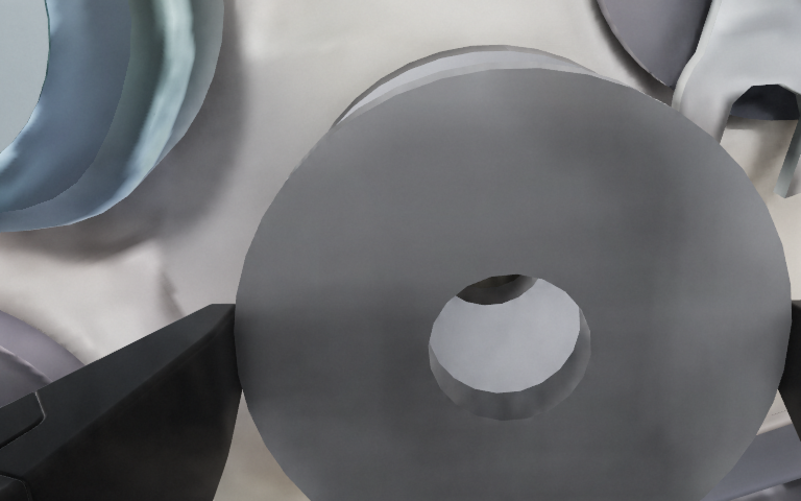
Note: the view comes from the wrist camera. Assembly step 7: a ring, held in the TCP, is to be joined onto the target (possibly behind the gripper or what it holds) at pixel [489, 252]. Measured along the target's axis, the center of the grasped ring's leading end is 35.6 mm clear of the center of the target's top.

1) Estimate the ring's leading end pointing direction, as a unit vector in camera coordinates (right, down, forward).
[0.02, -0.34, 0.94]
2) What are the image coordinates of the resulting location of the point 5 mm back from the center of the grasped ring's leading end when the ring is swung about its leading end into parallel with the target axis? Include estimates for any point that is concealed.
[507, 343]
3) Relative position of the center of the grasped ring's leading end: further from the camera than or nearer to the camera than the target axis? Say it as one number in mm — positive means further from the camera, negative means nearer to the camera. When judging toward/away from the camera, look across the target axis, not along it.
-3.8
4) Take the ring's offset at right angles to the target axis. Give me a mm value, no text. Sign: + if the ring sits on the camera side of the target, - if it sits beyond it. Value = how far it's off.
3.8
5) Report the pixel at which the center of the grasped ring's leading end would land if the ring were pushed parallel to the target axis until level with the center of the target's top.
[482, 235]
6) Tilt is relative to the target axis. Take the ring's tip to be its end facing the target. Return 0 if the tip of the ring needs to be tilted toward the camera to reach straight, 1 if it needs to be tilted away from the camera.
0
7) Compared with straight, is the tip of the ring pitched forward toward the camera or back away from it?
The tip is pitched back away from the camera.
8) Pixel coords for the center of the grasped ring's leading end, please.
[503, 325]
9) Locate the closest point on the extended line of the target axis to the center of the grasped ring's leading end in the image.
[512, 347]
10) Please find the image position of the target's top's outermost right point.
[690, 206]
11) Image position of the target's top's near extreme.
[443, 55]
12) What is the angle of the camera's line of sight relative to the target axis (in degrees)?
23
